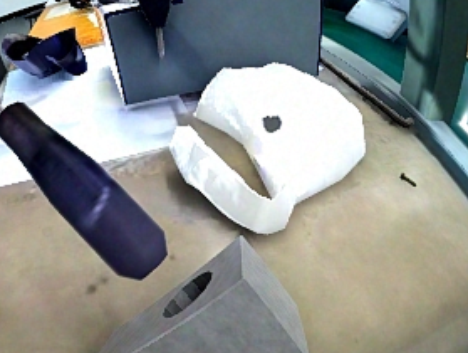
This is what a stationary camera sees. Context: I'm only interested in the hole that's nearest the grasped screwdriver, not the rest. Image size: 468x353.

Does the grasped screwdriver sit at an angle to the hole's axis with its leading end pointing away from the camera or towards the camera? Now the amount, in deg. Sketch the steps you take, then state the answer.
If it were straight, the grasped screwdriver would be seen about 82° from end-on
It's seen about 84° from end-on
Its tail end leans 84 - 82 = 2° away from the camera, so its leading end points towards the camera
Final answer: 2° towards
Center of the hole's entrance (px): (187, 294)
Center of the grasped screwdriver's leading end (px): (153, 267)
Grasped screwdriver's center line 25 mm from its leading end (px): (85, 194)
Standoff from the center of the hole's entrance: 11.1 mm
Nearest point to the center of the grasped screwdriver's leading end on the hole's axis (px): (158, 262)
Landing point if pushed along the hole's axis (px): (182, 299)
